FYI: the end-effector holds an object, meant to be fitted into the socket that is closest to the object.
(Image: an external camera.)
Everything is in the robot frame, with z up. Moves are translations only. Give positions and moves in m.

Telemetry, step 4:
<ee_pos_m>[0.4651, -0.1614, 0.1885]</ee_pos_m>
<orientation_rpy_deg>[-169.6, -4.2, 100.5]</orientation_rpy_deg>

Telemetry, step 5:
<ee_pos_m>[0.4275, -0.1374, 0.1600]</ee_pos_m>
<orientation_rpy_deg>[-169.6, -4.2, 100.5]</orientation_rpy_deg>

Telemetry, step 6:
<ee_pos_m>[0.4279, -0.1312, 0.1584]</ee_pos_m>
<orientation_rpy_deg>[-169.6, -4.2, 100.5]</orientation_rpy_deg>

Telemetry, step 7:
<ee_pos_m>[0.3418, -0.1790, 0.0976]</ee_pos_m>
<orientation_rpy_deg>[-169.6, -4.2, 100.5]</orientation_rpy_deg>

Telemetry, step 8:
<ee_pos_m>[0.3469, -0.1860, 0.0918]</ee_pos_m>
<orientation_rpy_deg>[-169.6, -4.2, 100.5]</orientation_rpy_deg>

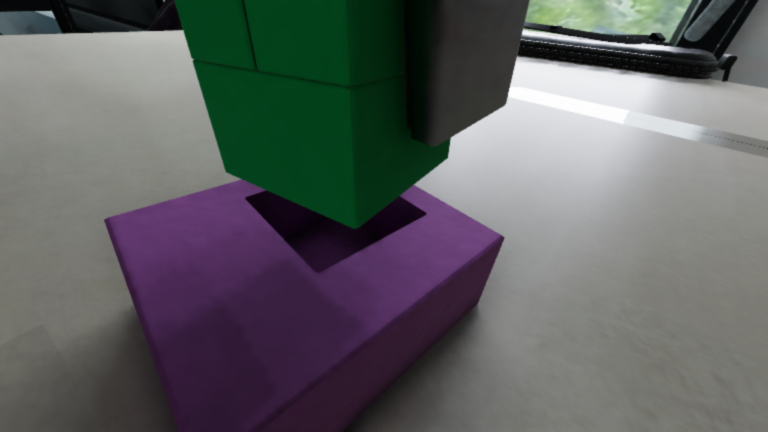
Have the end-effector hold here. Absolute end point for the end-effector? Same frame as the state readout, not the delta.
[0.3469, -0.1860, 0.0918]
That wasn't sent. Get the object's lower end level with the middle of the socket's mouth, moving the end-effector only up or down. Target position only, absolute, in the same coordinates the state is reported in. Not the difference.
[0.3469, -0.1860, 0.0750]
